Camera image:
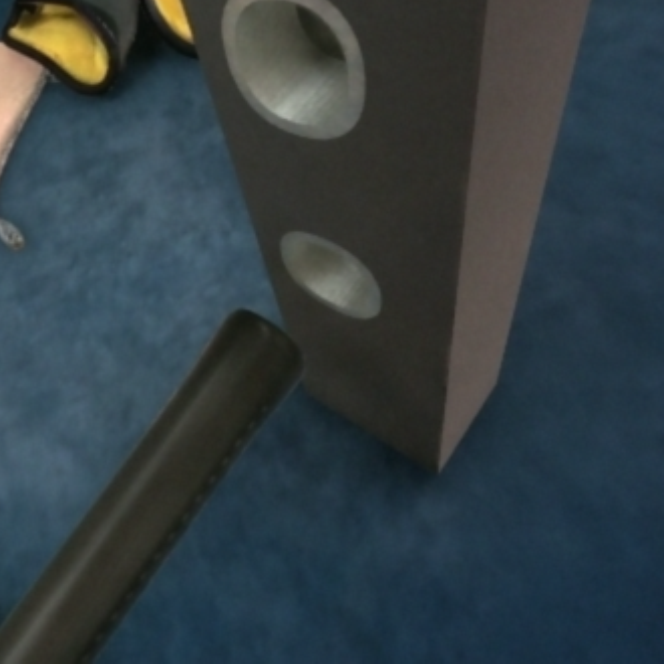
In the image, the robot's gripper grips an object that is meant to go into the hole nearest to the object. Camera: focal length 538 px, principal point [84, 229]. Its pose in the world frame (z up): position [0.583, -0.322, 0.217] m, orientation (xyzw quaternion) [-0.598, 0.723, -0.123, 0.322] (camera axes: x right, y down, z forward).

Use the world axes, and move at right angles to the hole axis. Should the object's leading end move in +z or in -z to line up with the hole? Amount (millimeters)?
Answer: +z, 0.3 mm
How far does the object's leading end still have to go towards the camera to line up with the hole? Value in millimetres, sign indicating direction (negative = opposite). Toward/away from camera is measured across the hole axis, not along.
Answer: 0.8
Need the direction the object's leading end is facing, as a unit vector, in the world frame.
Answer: [0.65, -0.75, 0.10]
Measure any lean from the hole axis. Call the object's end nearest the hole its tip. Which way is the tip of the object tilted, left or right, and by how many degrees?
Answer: Left, 2 degrees
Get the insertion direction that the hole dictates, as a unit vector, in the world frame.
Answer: [0.65, -0.76, 0.00]
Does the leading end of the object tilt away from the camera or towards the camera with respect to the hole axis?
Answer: Towards
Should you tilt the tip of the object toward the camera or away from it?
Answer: away
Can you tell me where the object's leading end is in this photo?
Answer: [272, 334]
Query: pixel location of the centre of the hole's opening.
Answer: [328, 276]
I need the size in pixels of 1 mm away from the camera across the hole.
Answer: 1.9
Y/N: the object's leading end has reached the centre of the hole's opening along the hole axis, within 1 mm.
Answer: No
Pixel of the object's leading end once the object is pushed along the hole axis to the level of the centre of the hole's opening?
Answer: [320, 273]
